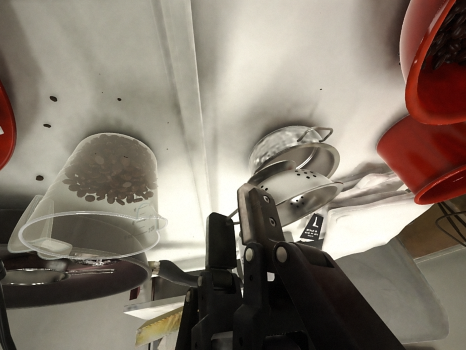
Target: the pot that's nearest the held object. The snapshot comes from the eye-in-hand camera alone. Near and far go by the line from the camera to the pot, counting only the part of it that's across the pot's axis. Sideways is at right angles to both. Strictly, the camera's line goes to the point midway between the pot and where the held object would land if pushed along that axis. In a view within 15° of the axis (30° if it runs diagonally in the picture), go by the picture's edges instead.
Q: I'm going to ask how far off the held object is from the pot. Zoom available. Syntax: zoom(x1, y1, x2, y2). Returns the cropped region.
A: zoom(140, 50, 410, 320)
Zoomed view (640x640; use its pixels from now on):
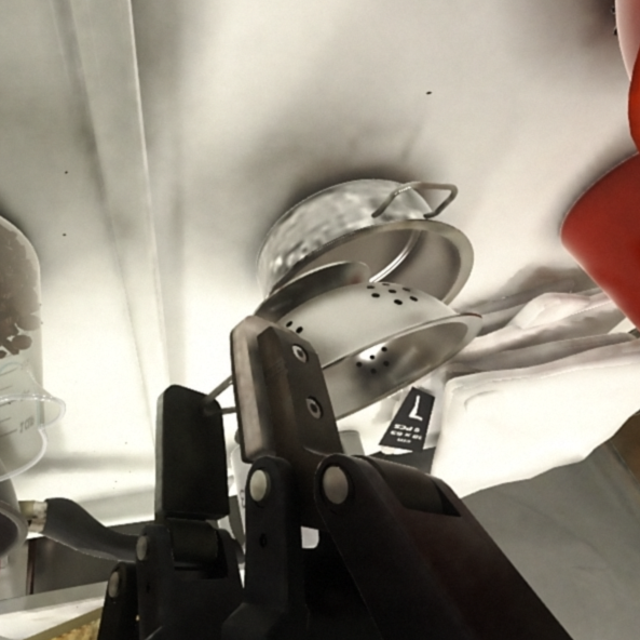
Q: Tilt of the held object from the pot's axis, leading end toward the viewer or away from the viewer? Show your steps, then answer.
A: If it were straight, the held object would be seen about 57° from end-on
It's seen about 68° from end-on
Its tail end leans 68 - 57 = 11° away from the viewer, so its leading end points toward the viewer
Answer: toward
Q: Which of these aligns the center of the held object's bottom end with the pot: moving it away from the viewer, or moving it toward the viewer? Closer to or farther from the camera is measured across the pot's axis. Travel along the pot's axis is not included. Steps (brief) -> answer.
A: Leading end at x=308, y=303, pot at x=364, y=301
Gap along the axis ≈ 7.4 mm
Pushed straight in, it lands at x=303, y=290
Its miss has a component of 33.6 px toward the viewer
Scale that way ≈ 1.22 px/mm
Offset = 33.6 / 1.22 = 27.5 mm
Answer: away
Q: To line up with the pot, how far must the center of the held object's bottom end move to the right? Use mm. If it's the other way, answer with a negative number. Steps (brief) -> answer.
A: Leading end at x=308, y=303, pot at x=364, y=301
Gap along the axis ≈ 7.4 mm
Pushed straight in, it lands at x=303, y=290
Its miss has a component of 51.3 px to the left
Scale that way ≈ 2.28 px/mm
Offset = 51.3 / 2.28 = 22.5 mm
Answer: 22.5
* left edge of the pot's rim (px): x=275, y=337
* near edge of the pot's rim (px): x=345, y=244
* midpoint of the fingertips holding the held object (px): x=224, y=365
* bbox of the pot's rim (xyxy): [270, 229, 462, 354]
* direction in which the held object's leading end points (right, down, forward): [-0.37, -0.80, 0.47]
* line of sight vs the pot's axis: 59°
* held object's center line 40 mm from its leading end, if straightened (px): x=340, y=388
